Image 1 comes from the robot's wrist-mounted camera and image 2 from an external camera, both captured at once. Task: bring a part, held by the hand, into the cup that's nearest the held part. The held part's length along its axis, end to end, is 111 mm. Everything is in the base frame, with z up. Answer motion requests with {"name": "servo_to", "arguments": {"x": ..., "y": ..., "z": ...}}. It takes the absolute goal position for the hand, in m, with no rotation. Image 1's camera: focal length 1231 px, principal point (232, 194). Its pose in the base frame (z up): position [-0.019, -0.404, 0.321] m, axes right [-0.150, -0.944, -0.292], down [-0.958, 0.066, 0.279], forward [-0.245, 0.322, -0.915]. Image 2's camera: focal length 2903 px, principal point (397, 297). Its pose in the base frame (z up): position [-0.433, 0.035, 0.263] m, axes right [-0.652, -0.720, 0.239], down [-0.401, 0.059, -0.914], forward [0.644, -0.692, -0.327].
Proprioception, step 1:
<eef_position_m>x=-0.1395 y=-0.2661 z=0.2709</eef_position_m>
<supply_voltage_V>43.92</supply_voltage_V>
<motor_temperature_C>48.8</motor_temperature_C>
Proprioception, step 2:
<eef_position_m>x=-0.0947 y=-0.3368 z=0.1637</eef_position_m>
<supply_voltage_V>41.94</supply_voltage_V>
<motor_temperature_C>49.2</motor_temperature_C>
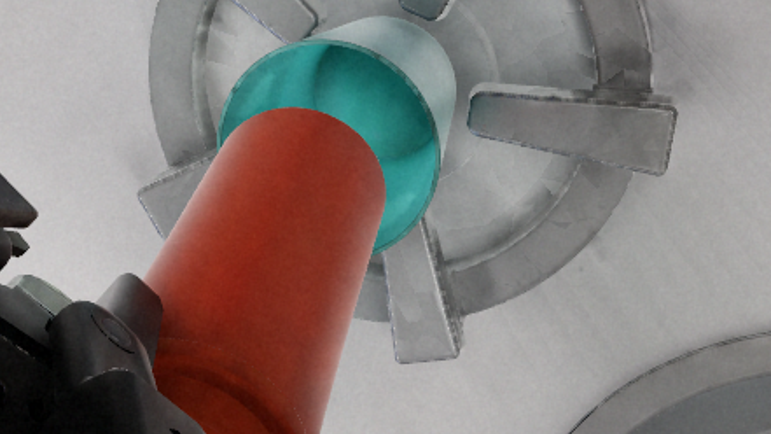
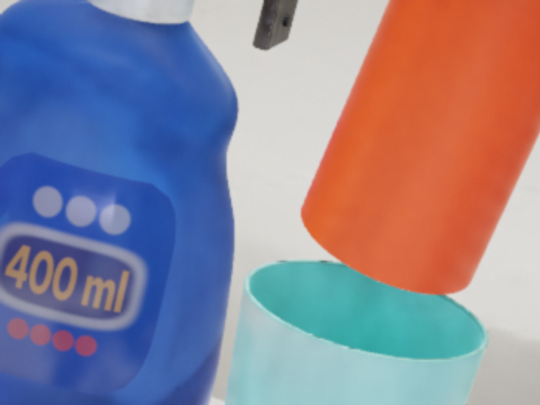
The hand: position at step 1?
x=-0.1395 y=-0.2661 z=0.2709

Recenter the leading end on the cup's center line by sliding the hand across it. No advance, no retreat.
{"name": "servo_to", "arguments": {"x": -0.0917, "y": -0.3392, "z": 0.1637}}

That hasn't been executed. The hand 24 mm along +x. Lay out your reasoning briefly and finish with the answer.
Now at x=-0.0947 y=-0.3368 z=0.1637
Move by x=0.0240 y=0.0000 z=0.0000
x: -0.0947 + 0.0240 = -0.0707
y: -0.3368 + 0.0000 = -0.3368
z: 0.1637 + 0.0000 = 0.1637
Answer: {"name": "servo_to", "arguments": {"x": -0.0707, "y": -0.3368, "z": 0.1637}}

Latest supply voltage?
41.94 V
